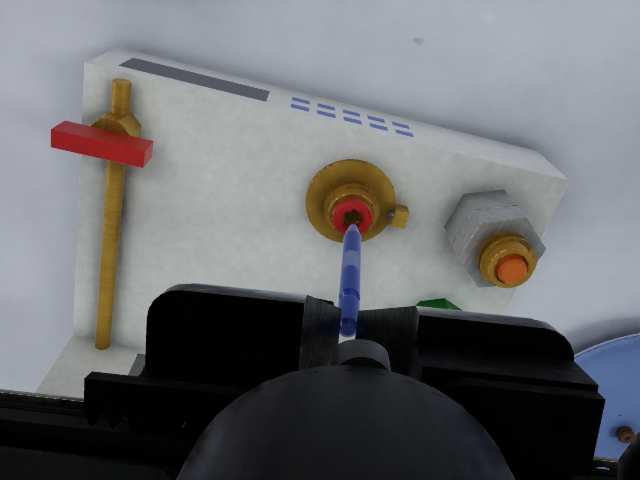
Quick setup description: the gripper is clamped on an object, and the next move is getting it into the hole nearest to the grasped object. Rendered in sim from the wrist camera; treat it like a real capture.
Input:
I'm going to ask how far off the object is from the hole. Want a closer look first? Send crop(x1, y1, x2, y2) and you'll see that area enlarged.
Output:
crop(290, 180, 390, 280)
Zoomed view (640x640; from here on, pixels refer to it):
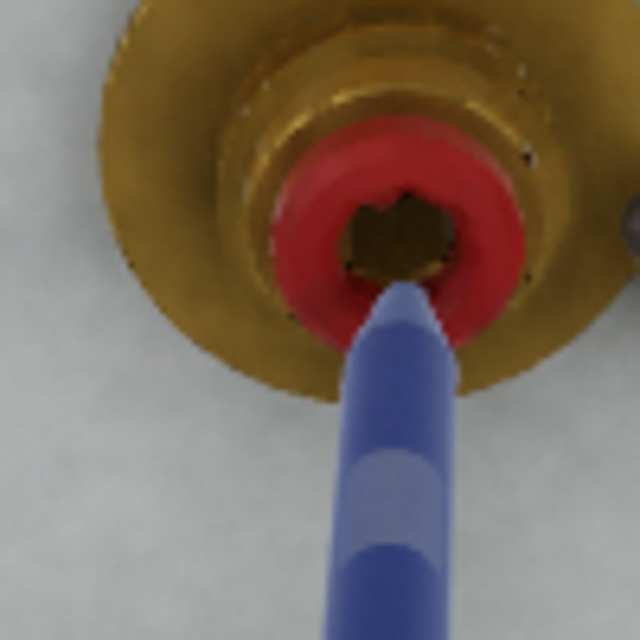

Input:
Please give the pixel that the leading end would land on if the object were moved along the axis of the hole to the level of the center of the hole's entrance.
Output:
(402, 288)

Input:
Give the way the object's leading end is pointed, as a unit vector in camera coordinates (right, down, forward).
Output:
[0.08, -0.46, 0.89]

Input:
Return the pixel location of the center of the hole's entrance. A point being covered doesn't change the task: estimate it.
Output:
(399, 258)

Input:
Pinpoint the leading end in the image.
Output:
(404, 303)

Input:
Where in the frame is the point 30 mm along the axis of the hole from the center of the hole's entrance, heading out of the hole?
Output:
(423, 462)

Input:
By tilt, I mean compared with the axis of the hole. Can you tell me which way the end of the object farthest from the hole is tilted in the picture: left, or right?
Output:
Left

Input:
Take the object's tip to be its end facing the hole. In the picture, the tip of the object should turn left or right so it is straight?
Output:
left

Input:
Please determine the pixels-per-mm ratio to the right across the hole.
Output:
14.1

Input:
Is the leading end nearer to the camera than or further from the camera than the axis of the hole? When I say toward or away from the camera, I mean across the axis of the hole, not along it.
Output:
further

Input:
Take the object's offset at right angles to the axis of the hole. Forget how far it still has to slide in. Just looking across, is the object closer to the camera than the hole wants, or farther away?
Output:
farther away

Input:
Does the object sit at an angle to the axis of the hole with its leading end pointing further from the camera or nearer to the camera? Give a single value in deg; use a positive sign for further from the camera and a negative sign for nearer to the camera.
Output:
1
